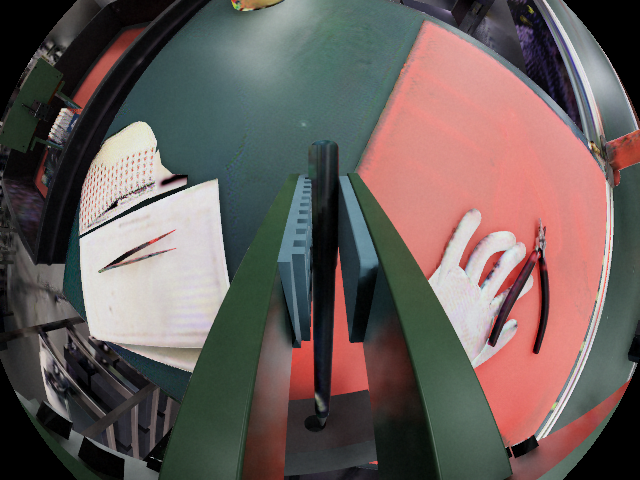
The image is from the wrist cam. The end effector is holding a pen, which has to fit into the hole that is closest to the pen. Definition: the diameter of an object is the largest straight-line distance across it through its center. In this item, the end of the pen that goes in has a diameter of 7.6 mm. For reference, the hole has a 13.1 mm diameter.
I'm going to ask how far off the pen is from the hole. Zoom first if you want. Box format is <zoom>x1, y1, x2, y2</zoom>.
<zoom>280, 380, 380, 480</zoom>
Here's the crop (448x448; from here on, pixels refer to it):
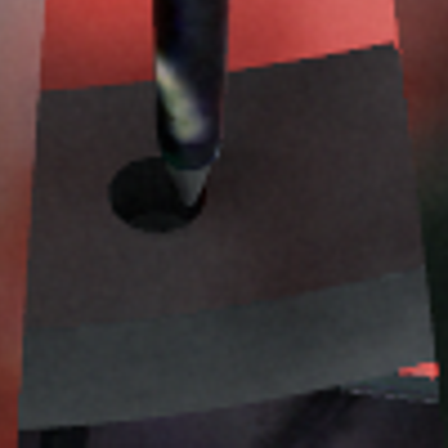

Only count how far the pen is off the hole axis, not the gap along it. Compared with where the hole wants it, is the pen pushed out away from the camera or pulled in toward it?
Pulled in
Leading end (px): (188, 200)
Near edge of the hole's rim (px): (156, 233)

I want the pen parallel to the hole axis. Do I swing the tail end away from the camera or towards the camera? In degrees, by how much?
Away, 1°
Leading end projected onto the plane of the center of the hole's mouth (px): (188, 210)
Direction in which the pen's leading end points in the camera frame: [0.00, 0.97, 0.26]
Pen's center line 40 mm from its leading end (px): (191, 20)
